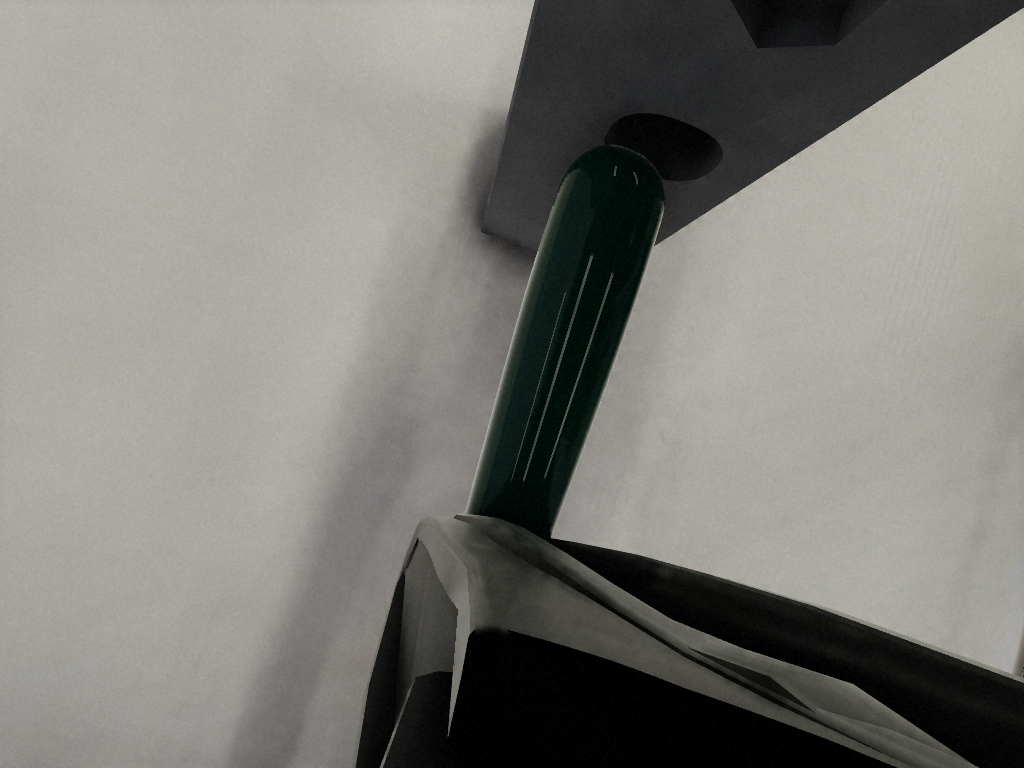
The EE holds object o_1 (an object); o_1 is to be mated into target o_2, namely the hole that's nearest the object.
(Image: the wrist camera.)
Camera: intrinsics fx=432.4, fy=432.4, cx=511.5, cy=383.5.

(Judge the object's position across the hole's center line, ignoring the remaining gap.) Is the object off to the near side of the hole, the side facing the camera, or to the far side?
near

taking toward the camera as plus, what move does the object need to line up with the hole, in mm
-2 mm

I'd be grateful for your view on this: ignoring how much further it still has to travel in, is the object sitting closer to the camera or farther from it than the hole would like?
closer

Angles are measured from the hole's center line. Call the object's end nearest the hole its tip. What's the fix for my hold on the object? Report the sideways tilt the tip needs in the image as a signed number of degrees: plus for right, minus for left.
-3°

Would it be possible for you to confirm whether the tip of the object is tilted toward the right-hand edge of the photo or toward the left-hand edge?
It is tilted toward the right-hand edge.

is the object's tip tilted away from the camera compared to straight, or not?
no

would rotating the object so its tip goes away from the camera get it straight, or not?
yes

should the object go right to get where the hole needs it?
yes
